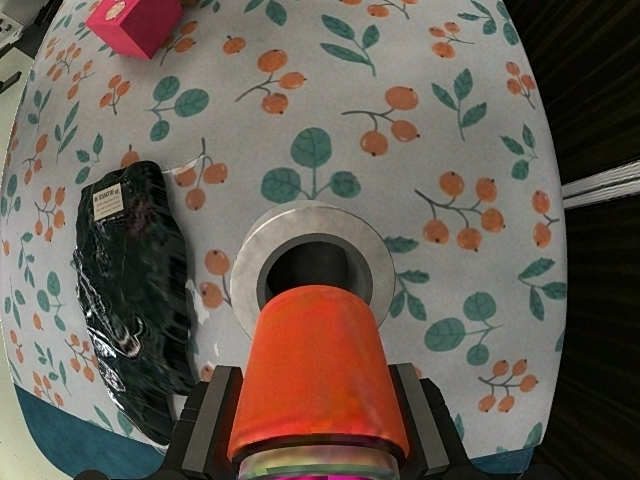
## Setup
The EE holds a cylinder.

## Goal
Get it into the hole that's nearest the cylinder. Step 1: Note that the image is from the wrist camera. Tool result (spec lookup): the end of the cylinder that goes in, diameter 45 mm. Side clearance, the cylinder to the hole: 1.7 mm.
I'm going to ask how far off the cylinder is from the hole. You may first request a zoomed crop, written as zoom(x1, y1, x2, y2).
zoom(100, 120, 460, 480)
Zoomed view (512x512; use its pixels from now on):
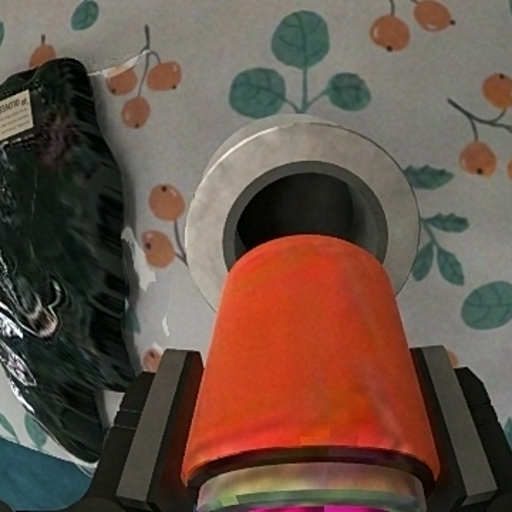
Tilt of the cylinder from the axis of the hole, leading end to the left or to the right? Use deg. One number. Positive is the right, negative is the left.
+12
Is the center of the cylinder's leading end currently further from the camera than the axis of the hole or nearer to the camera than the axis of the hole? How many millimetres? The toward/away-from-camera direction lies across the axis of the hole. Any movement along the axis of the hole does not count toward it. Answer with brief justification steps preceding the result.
Leading end at (308, 303), hole at (307, 245)
Gap along the axis ≈ 32.0 mm
Pushed straight in, it lands at (292, 255)
Its miss has a component of 4.4 px further from the camera
Scale that way ≈ 2.81 px/mm
Offset = 4.4 / 2.81 = 1.6 mm
=> further, 1.6 mm
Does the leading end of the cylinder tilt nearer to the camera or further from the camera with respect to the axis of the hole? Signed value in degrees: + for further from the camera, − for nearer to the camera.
-11
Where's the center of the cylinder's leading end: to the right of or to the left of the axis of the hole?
left
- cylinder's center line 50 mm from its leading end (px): (313, 490)
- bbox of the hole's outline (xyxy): [234, 172, 377, 309]
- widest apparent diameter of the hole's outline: 145 px
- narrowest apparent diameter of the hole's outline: 135 px
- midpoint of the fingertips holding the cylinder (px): (305, 395)
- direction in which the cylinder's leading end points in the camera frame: [-0.03, -0.43, 0.90]
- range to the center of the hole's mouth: 13.6 cm
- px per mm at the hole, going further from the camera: 2.8
